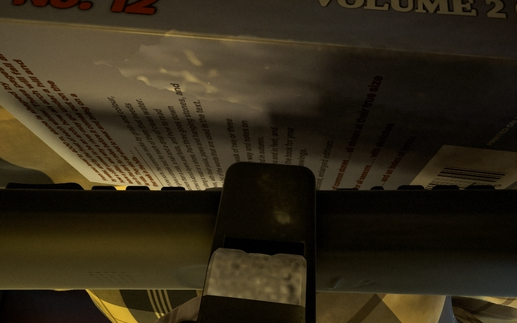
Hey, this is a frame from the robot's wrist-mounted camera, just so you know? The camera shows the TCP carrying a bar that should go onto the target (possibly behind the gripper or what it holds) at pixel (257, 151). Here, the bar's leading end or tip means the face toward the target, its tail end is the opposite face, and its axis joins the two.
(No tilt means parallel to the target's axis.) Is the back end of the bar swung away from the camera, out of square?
No
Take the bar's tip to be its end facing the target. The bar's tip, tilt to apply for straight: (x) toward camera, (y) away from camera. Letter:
x
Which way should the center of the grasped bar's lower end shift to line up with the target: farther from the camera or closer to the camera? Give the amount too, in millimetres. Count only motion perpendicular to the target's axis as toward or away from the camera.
2.0 mm farther
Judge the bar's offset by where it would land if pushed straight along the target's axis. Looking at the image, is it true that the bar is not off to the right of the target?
Yes
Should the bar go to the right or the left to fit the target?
It should go to the right.
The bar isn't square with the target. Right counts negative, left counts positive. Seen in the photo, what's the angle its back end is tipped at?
-6.6°
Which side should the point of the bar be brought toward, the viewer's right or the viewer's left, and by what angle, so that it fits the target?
The viewer's right, 6.6°
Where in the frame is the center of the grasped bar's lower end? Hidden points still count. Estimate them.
(243, 208)
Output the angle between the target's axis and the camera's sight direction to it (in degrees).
63.6
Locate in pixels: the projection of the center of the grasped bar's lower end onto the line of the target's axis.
(247, 211)
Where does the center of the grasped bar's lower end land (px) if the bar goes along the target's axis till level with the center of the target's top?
(253, 148)
